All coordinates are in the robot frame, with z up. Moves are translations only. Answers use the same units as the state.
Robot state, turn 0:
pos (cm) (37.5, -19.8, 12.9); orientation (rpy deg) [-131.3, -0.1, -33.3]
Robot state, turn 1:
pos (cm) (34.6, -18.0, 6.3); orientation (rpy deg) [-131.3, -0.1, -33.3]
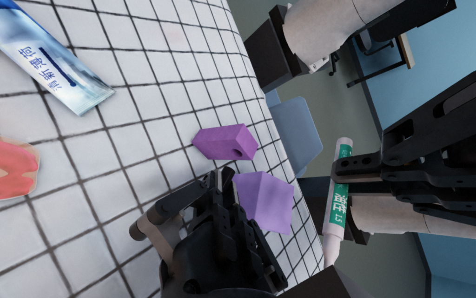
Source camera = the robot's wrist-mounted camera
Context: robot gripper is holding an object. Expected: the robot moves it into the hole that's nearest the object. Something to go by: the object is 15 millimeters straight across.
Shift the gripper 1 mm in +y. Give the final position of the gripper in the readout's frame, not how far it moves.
(34.6, -17.9, 6.3)
